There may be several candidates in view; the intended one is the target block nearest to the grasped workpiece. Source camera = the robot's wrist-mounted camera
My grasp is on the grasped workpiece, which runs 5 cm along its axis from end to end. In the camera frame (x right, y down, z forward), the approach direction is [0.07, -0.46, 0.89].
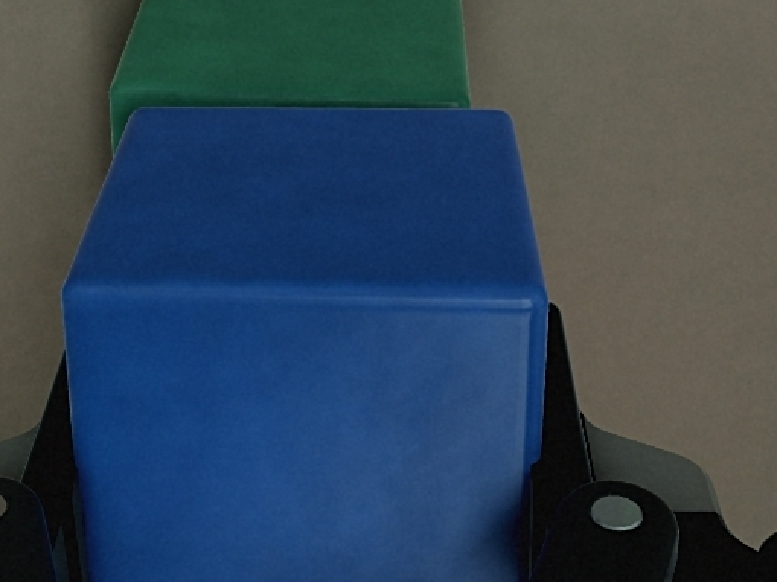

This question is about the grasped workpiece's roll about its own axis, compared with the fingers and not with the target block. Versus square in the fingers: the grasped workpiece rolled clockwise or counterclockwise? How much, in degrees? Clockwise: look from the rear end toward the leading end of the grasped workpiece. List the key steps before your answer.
Across its leading end, its midline runs from [141, 269] to [505, 274]
Square in the fingers, that would run from [141, 273] to [505, 270]
So it's rolled about 1° clockwise
Final answer: 1° clockwise

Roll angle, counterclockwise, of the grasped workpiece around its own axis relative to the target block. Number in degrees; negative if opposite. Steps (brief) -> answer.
Across its leading end, its midline runs from [141, 269] to [505, 274]
Matched to the target block, that would run from [140, 265] to [505, 278]
So it's rolled about 1° counterclockwise
Final answer: 1

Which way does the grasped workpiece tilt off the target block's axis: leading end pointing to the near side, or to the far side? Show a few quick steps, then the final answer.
If it were straight, the grasped workpiece would be seen about 34° from end-on
It's seen about 28° from end-on
Its rear end leans 34 - 28 = 6° to the near side, so its leading end points to the far side
Final answer: Far side

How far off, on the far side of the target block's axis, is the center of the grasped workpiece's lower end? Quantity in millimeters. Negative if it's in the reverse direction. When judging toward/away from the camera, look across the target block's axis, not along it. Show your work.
Leading end at [321, 272], target block at [287, 247]
Gap along the axis ≈ 10.2 mm
Pushed straight on, it lands at [324, 232]
Its miss has a component of 19.3 px to the near side
Scale that way ≈ 5.93 px/mm
Offset = 19.3 / 5.93 = 3.3 mm
Final answer: -3.3
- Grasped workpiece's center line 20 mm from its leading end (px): [315, 349]
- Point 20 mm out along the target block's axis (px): [277, 330]
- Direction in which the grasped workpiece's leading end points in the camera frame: [0.06, -0.37, 0.93]
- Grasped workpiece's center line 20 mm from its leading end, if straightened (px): [314, 362]
